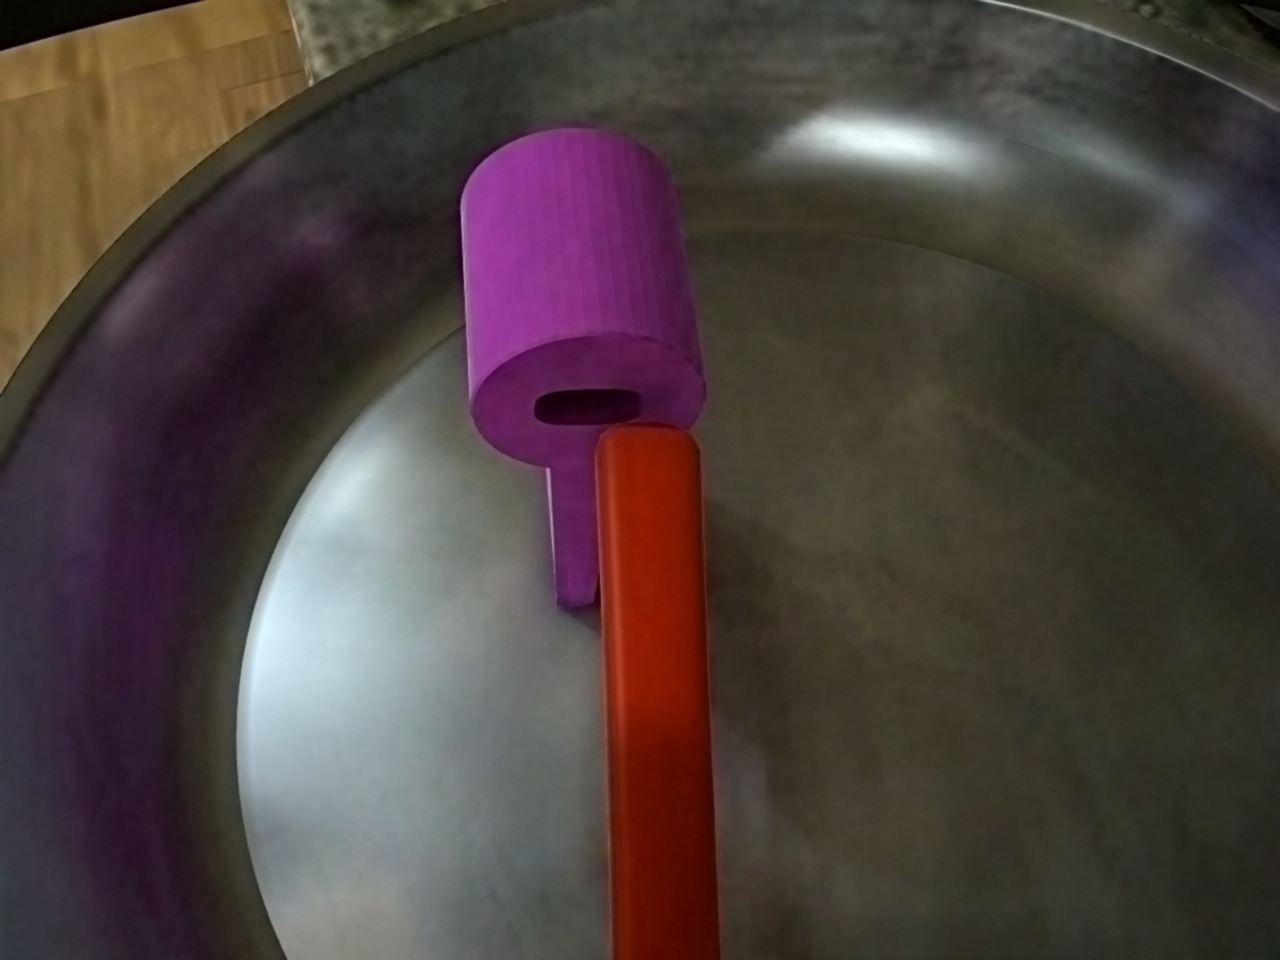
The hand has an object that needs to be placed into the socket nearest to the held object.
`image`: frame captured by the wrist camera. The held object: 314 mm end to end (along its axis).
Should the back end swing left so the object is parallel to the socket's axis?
no

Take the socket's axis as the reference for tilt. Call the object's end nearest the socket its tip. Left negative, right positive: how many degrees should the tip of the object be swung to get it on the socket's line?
-4°

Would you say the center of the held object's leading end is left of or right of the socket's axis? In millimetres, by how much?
right, 9 mm

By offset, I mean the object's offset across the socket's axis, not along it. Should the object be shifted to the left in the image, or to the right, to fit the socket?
It should be shifted to the left.

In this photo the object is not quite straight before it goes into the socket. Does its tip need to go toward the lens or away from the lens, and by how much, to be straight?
Toward the lens, 4°

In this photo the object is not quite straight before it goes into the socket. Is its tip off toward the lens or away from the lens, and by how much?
Away from the lens, 4°

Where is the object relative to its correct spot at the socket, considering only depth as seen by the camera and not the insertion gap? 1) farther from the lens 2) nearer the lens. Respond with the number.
2
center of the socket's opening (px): (589, 407)
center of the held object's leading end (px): (646, 428)
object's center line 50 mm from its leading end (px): (657, 711)
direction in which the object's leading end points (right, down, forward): [-0.03, -0.81, 0.58]
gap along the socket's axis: 7 mm
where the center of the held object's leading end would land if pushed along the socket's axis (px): (642, 391)
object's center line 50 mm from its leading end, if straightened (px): (683, 720)
